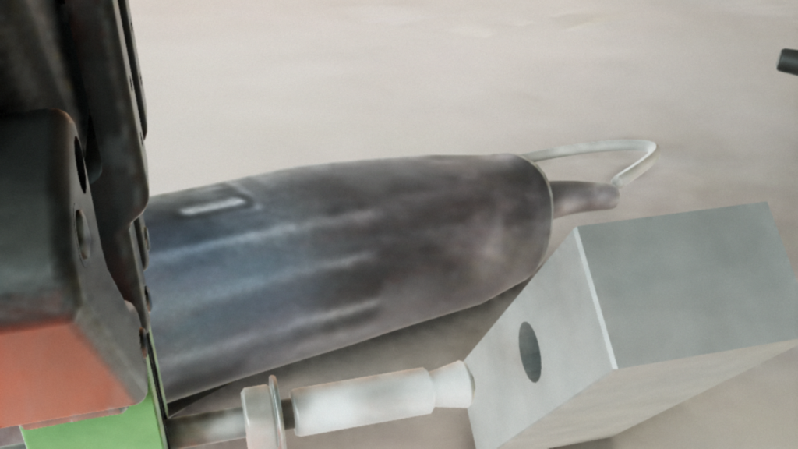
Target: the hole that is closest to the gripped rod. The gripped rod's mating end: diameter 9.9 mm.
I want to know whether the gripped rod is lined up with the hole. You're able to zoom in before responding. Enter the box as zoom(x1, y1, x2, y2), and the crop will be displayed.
zoom(240, 99, 590, 449)
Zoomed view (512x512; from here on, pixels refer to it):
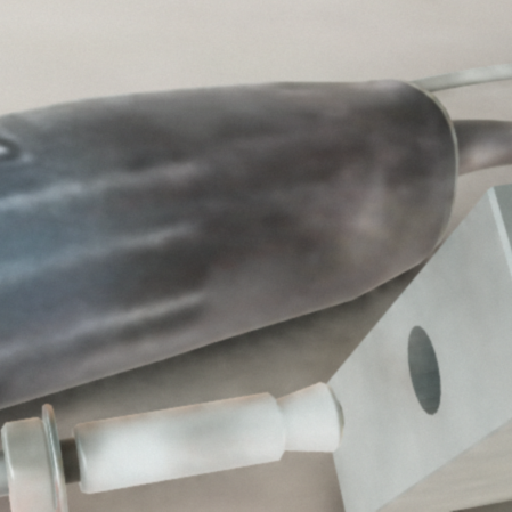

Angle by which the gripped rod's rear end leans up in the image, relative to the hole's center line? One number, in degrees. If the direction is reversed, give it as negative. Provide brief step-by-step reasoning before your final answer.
Leading end at (339, 414)
30 mm back along its center line: (133, 450)
If it were straight, that would be at (133, 448)
The difference has a component of 1.2 px down in the image
At about 7.32 px/mm, that's 1.2 / 7.32 = 0.2 mm
Its rear end leans asin(0.2 / 30) = 0° that way
Answer: 0

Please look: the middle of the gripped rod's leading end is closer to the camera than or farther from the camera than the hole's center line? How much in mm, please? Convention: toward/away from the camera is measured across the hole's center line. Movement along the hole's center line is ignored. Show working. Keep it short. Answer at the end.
Leading end at (339, 414), hole at (423, 370)
Gap along the axis ≈ 16.3 mm
Pushed straight in, it lands at (445, 397)
Its miss has a component of 16.5 px closer to the camera
Scale that way ≈ 2.23 px/mm
Offset = 16.5 / 2.23 = 7.4 mm
Answer: closer, 7.4 mm

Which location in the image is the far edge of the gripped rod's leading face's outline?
(331, 415)

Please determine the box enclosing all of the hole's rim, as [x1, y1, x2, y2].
[407, 325, 440, 415]

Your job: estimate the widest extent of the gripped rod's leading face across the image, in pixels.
66 px

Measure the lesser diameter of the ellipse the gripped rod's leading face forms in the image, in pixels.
17 px

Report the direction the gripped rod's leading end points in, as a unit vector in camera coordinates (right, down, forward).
[0.97, -0.13, 0.21]
